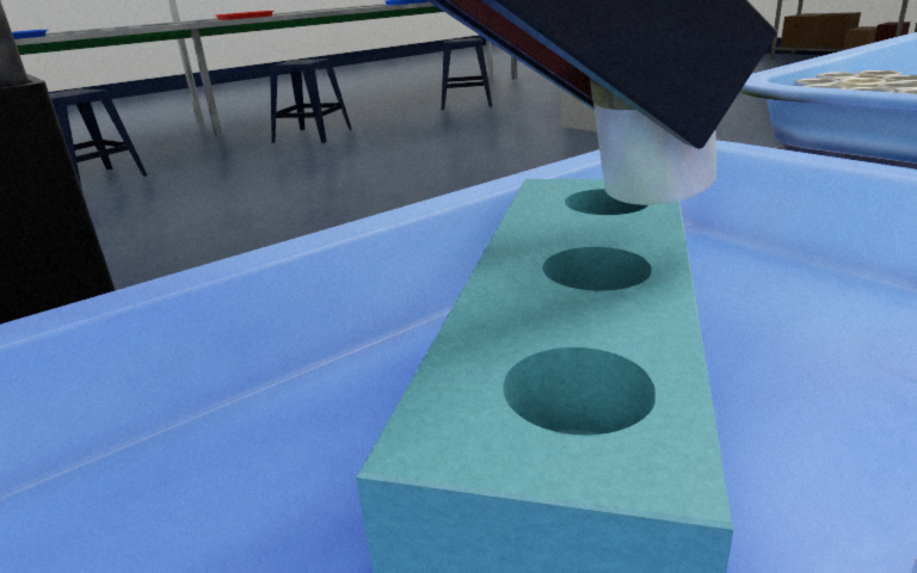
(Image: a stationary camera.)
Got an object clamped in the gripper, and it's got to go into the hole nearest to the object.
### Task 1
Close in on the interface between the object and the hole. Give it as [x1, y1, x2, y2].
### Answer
[470, 40, 860, 430]
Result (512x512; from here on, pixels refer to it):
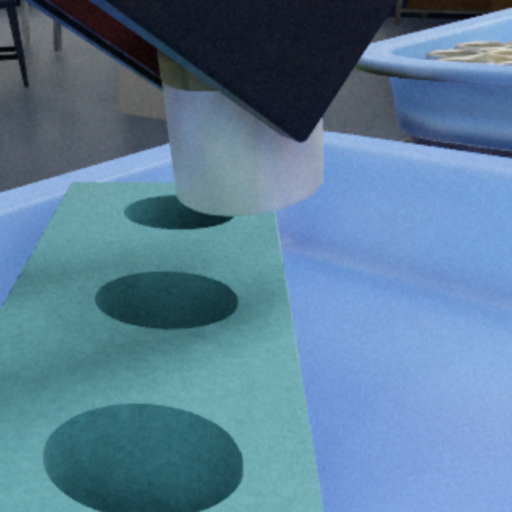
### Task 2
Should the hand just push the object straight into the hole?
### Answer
No. Tilt the object's top 8° right and 8° away from the camera, pivoting on its lower end. Move the object 0.0123 m left and 0.0074 m toward the camera. Then push it straight in.
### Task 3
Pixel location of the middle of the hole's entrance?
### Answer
[165, 298]
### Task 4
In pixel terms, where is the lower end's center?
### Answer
[248, 184]
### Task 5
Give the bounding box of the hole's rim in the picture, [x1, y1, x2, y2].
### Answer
[94, 271, 238, 329]
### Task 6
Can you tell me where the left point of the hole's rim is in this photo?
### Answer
[95, 295]
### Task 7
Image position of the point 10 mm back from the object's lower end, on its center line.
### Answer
[243, 126]
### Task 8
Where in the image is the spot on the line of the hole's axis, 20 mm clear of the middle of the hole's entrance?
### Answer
[169, 183]
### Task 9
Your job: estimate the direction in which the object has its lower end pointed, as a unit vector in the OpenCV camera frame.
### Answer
[0.23, 0.83, 0.51]
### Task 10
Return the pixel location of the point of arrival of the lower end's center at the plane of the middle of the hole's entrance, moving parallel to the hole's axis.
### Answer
[241, 283]
